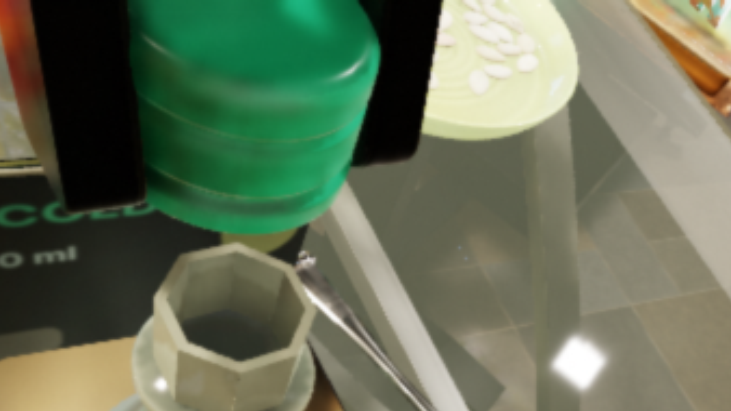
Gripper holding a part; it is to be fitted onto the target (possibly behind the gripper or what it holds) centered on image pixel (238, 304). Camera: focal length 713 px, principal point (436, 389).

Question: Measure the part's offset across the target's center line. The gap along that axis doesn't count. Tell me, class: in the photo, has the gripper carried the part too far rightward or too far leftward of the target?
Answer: It has carried it too far leftward.
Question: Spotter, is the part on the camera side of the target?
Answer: No
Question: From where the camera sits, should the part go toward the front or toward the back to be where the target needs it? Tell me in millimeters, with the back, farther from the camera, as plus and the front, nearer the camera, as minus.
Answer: -4.9 mm
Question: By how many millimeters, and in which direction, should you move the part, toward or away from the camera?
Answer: 4.9 mm toward the camera
